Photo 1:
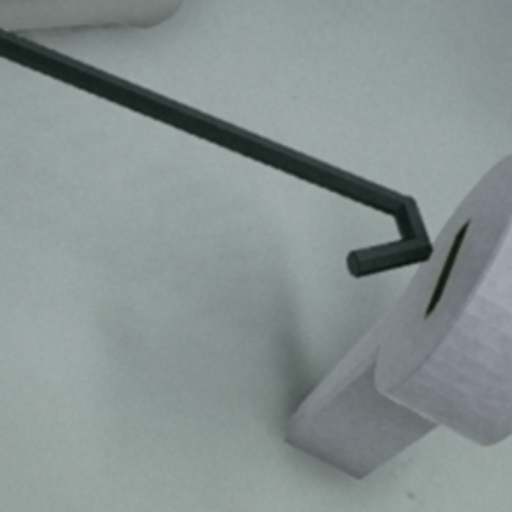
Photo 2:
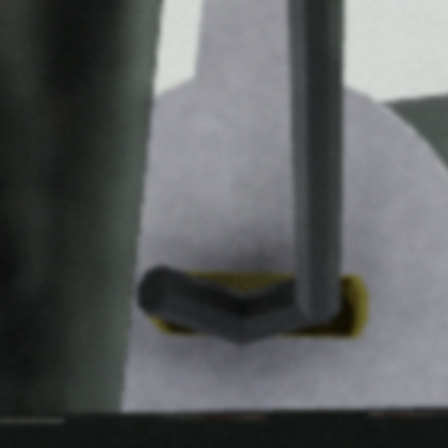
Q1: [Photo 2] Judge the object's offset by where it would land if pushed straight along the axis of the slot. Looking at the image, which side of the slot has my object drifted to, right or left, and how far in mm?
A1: Left, 1.3 mm
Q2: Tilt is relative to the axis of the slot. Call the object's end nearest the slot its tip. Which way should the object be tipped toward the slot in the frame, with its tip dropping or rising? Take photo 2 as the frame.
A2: rising
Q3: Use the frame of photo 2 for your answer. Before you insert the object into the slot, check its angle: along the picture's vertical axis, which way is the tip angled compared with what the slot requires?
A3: Down
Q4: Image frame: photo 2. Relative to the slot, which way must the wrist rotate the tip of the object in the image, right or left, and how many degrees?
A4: Left, 3 degrees
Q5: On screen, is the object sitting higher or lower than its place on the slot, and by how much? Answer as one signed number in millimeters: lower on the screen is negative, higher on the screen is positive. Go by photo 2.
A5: -2.9 mm
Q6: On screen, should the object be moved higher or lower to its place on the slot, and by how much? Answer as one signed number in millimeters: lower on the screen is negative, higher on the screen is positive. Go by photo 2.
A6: +2.9 mm
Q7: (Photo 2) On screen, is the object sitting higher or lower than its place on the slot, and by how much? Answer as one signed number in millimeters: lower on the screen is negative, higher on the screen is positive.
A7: -2.9 mm
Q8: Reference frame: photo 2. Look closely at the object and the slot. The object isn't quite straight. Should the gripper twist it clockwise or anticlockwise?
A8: clockwise
